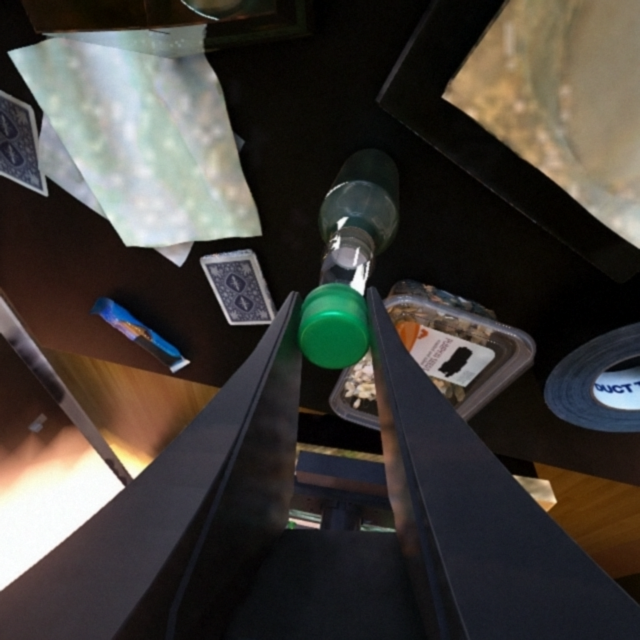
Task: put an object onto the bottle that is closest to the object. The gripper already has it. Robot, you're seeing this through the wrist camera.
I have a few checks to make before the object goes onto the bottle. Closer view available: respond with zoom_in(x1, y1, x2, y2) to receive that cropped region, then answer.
zoom_in(250, 250, 390, 390)
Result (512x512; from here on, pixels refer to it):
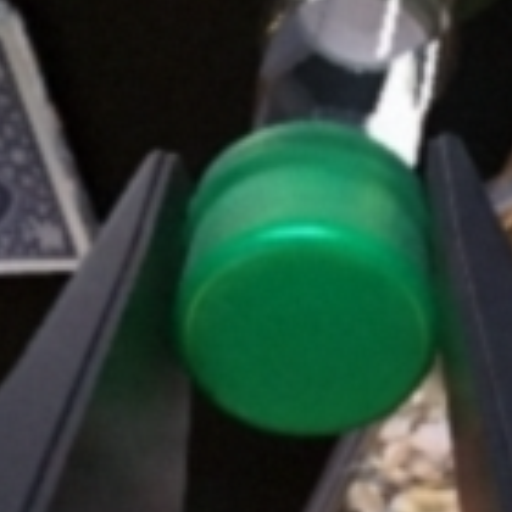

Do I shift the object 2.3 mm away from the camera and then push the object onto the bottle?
Not yet. That move goes the wrong way. Tilt the object's back end 6° left and 7° away from the camera, pivoting on its leading end. Move the object 2.3 mm toward the camera. Then guide it straight on.

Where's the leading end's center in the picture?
[310, 227]

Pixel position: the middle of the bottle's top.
[337, 120]

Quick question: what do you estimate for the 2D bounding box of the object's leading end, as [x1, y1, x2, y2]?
[190, 119, 431, 323]

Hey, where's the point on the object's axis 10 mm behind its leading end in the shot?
[307, 282]

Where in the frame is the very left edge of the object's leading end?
[191, 204]

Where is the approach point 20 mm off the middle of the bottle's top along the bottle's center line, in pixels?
[311, 223]

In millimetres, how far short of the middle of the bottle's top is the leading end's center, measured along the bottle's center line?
17.8 mm

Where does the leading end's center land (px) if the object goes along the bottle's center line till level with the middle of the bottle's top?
[333, 136]

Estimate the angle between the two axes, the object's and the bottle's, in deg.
9
